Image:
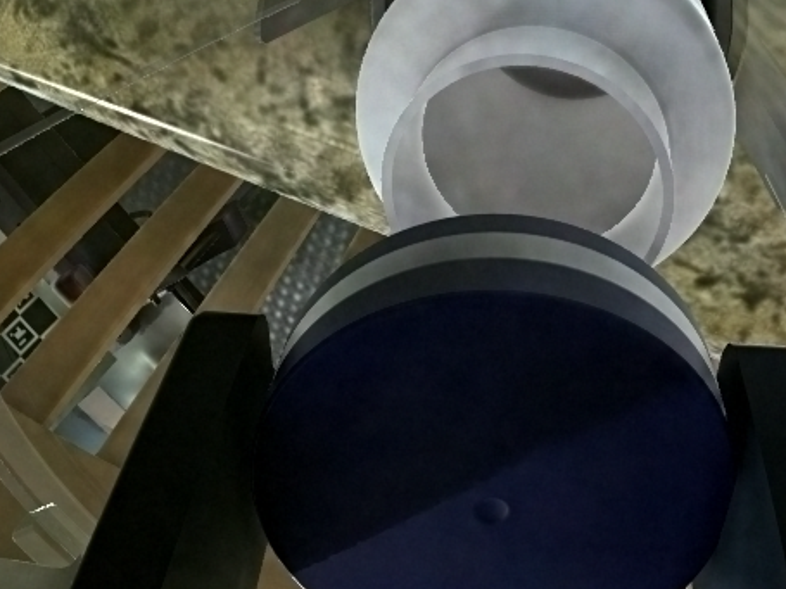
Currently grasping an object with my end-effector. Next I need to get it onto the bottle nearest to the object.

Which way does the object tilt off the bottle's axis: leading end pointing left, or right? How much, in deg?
Left, 6°
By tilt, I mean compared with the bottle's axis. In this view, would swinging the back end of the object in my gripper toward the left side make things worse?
No
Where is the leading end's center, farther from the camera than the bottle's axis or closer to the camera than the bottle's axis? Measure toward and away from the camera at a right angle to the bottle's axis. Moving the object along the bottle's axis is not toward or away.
Farther
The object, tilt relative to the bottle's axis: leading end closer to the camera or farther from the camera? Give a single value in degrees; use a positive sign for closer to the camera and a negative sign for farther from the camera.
-7
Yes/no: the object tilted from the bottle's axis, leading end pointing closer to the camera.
No
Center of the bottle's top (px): x=525, y=197
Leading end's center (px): x=495, y=415
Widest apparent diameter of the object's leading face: 433 px
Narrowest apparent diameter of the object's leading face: 356 px
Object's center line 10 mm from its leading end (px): x=492, y=484
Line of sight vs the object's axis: 35°
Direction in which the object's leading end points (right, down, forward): [0.09, -0.33, 0.94]
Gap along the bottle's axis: 21 mm
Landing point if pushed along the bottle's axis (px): x=522, y=292
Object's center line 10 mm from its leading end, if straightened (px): x=476, y=492
